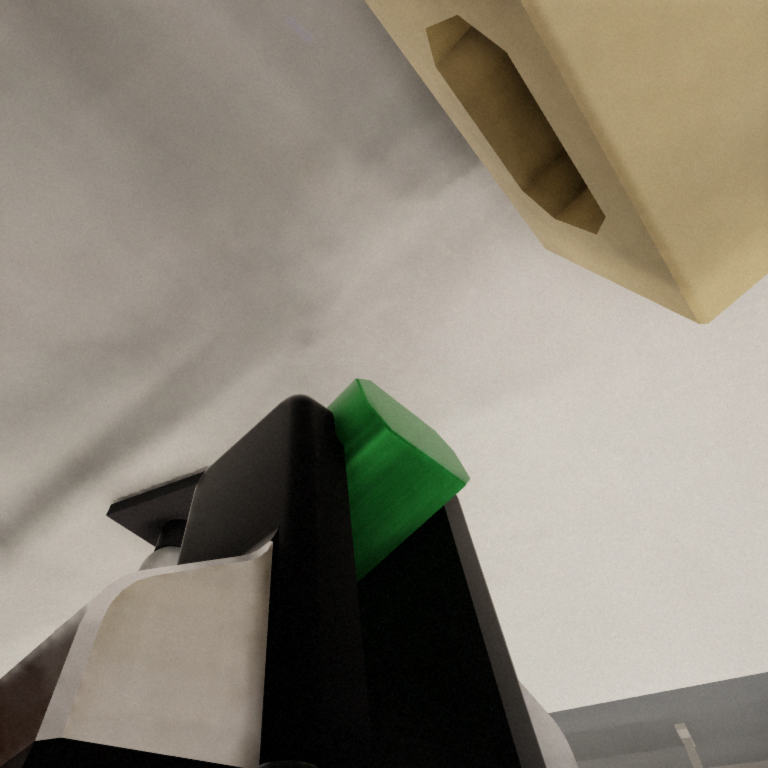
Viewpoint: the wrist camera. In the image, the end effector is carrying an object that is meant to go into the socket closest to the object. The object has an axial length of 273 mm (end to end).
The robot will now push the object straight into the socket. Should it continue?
No. Shift the object 15.5 mm toward the top of the picture and 9.7 mm toward the viewer. Then push it straight in.
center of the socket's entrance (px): [516, 137]
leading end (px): [416, 430]
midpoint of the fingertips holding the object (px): [331, 483]
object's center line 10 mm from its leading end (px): [363, 480]
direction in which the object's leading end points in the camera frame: [0.69, -0.69, -0.20]
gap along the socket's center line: 29.2 mm
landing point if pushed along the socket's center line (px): [597, 263]
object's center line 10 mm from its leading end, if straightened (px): [362, 480]
